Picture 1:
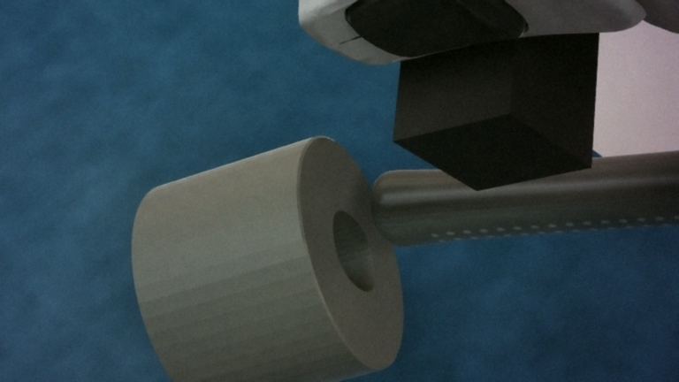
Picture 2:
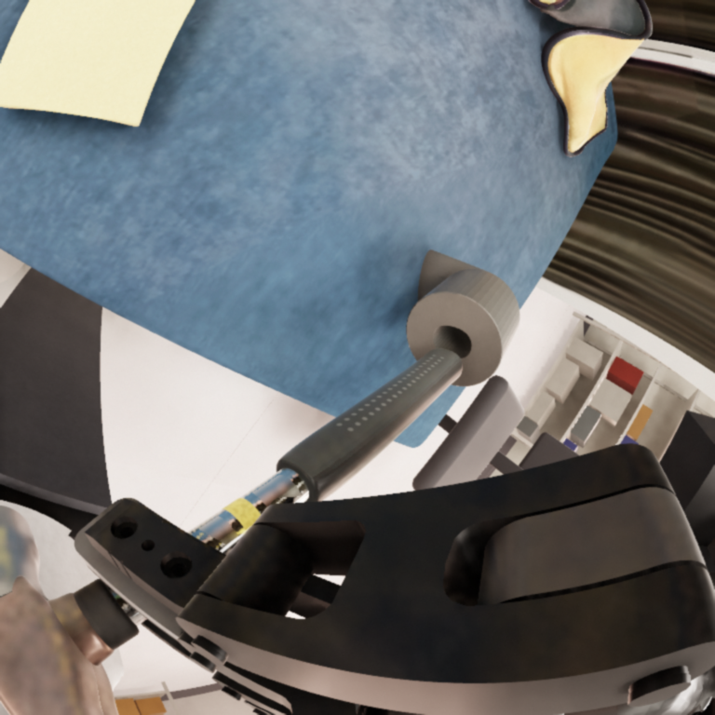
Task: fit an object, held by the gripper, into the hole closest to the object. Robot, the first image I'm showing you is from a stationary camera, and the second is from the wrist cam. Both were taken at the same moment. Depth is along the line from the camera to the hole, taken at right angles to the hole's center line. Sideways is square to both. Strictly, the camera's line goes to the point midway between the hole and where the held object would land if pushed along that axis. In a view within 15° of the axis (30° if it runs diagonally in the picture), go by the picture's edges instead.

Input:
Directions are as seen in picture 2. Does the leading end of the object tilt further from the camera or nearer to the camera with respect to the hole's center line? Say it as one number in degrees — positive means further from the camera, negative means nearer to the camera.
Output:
12
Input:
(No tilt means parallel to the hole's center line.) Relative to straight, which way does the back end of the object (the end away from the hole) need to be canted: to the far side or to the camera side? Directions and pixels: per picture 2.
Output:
Far side
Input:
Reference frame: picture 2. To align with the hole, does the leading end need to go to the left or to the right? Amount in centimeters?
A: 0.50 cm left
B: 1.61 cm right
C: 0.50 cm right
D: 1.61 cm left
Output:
A
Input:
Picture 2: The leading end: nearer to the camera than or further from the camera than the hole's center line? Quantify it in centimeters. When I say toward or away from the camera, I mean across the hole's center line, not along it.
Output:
0.67 cm further
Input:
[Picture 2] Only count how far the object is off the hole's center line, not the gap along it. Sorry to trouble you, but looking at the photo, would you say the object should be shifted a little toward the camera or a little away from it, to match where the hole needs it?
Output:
toward
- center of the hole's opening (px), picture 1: (354, 251)
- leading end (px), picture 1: (387, 210)
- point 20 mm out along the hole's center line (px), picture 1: (422, 231)
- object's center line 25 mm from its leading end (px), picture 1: (474, 203)
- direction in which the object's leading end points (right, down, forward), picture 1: [-0.89, 0.07, 0.45]
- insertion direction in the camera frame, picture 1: [-0.90, 0.27, 0.35]
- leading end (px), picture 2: (445, 363)
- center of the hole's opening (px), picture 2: (451, 342)
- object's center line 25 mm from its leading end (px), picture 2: (429, 376)
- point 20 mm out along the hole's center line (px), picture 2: (438, 357)
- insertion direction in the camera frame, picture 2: [0.57, -0.47, 0.67]
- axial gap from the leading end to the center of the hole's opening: 1.13 cm
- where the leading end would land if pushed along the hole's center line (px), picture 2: (452, 354)
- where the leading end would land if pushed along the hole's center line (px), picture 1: (348, 221)
